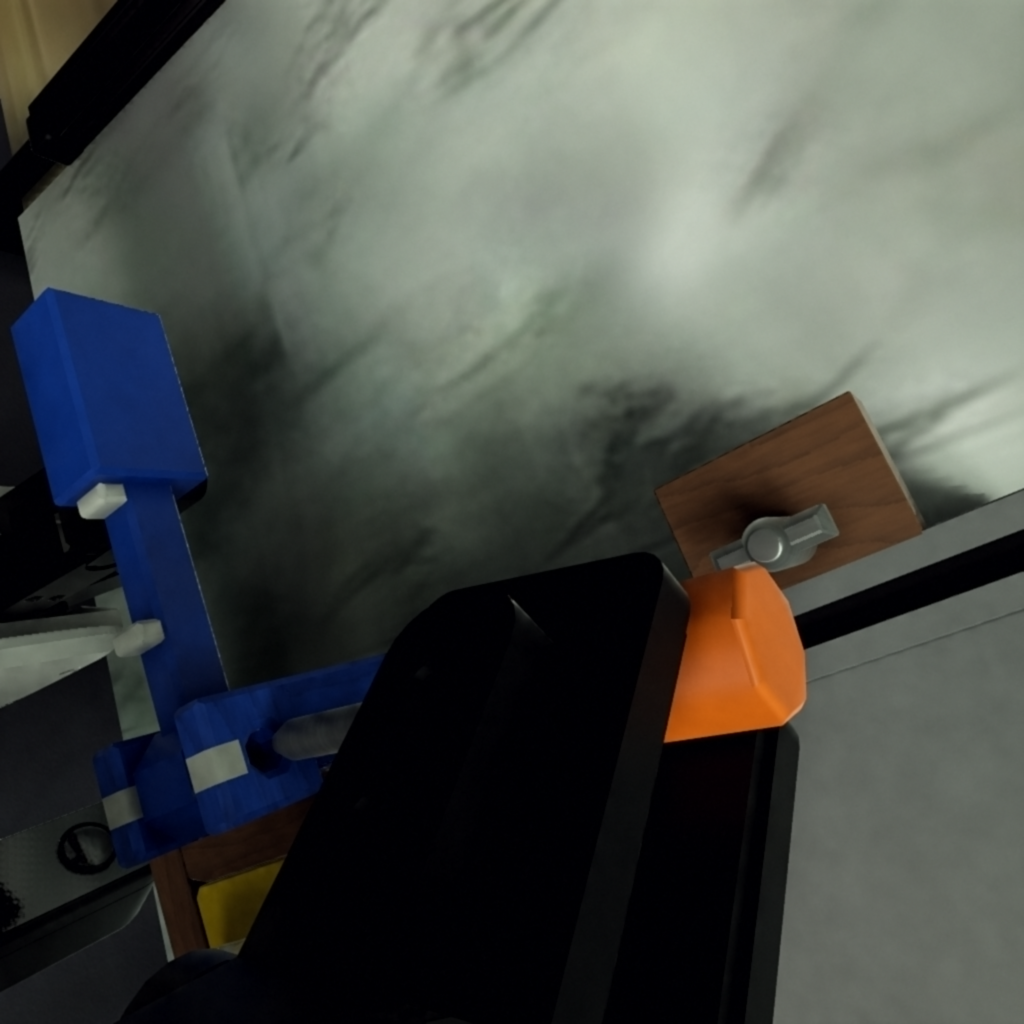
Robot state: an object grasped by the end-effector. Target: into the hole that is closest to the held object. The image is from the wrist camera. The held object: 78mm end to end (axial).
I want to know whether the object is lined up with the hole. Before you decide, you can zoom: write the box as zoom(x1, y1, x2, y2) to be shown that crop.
zoom(220, 670, 370, 820)
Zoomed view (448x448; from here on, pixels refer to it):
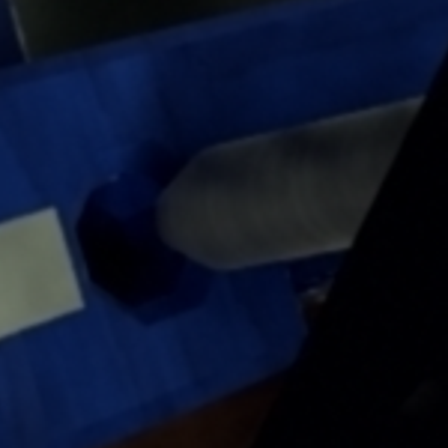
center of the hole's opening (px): (147, 230)
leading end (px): (175, 217)
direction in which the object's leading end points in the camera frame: [-0.78, 0.29, 0.56]
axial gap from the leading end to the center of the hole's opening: 1.9 mm
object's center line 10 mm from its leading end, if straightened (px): (306, 159)
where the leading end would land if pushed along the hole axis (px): (150, 228)

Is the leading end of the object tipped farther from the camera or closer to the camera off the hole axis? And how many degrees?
farther, 5.1 degrees

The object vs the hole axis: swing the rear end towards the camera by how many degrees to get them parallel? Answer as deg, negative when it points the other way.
-5.1

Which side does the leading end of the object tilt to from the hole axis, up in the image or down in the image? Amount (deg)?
up, 7.2 degrees

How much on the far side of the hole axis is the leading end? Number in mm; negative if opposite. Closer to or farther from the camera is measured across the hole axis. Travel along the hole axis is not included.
0.3
